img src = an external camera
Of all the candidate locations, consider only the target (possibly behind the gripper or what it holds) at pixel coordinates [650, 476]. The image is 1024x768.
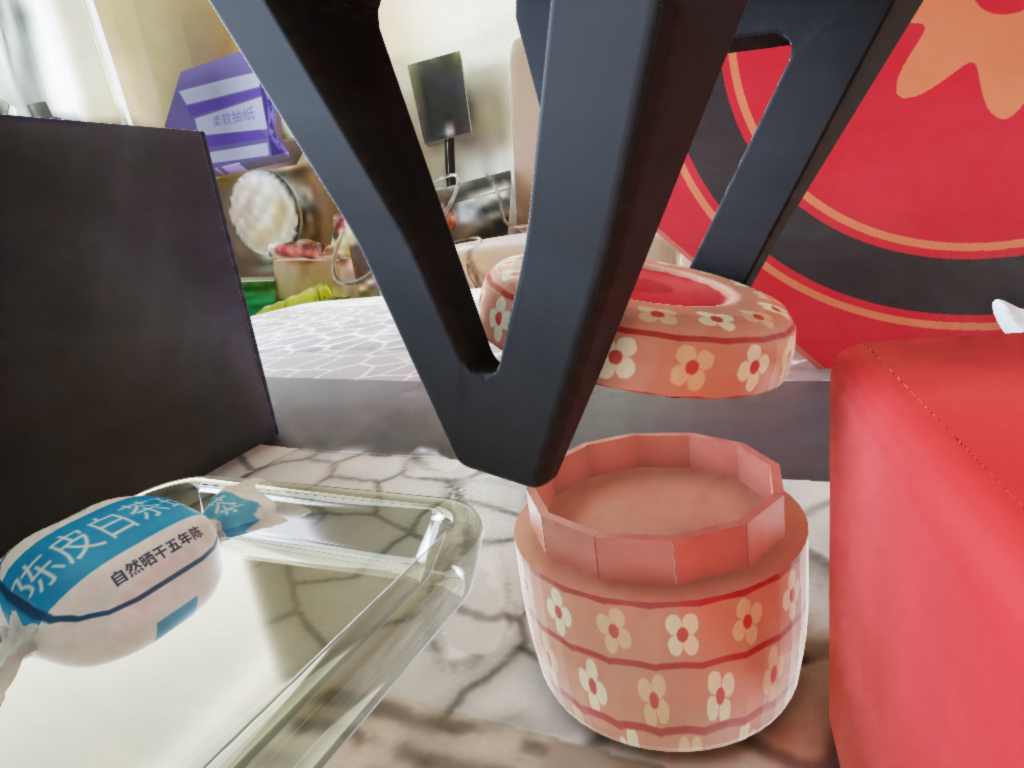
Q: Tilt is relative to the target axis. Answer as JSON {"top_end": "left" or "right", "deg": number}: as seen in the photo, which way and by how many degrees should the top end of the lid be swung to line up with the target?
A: {"top_end": "left", "deg": 15}
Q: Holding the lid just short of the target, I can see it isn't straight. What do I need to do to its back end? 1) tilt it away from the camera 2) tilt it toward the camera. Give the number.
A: 1
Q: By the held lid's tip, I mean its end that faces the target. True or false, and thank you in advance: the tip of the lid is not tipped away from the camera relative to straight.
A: False
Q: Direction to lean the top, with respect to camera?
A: Away from the camera.
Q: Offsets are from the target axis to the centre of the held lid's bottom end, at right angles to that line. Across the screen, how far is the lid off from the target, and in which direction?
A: 1.7 mm to the left
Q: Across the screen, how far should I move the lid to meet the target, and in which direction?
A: 1.7 mm to the right
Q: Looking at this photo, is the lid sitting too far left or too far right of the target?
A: It's sitting too far left.
